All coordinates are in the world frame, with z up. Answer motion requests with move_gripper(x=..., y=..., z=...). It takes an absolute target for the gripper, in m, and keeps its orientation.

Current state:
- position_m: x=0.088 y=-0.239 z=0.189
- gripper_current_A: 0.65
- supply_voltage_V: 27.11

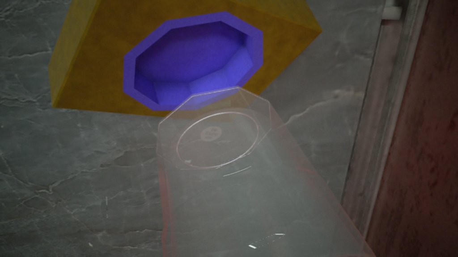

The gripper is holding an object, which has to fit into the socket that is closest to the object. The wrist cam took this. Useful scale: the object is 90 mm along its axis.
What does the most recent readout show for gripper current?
0.65 A
